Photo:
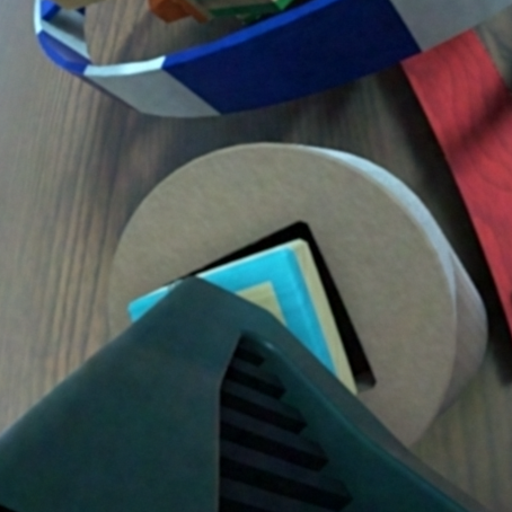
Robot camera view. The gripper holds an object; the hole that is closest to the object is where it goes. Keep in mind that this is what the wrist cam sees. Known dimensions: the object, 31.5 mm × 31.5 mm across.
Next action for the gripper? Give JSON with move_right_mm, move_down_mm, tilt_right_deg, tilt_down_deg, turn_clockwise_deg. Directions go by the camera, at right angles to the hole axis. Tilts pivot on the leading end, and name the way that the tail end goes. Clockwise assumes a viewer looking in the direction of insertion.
{"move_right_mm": 0.1, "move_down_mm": 0.1, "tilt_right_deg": -2, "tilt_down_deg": 0, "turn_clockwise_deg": -5}

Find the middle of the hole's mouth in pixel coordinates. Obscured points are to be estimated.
(264, 334)

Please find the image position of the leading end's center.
(258, 339)

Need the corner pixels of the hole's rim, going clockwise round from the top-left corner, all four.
(158, 288), (304, 217), (378, 386), (228, 434)

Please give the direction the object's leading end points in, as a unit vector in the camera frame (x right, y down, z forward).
[0.40, -0.31, 0.86]

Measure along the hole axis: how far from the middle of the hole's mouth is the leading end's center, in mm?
3.6 mm

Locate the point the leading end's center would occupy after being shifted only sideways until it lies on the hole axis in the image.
(258, 339)

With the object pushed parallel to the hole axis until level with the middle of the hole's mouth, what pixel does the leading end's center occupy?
(264, 334)
